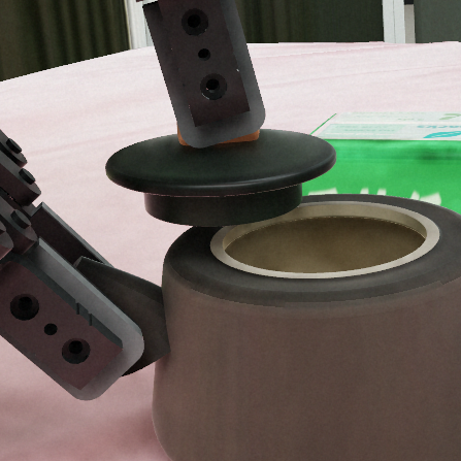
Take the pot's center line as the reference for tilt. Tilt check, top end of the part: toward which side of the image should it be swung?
Left

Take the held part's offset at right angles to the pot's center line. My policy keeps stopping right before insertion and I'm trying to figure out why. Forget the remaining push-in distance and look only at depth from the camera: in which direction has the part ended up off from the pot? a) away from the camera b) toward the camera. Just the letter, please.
a

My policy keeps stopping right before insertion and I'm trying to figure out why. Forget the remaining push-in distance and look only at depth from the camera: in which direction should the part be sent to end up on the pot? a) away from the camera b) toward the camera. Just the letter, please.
b

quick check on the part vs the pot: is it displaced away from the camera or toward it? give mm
away from the camera, 4.4 mm

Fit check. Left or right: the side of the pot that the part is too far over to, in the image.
Left
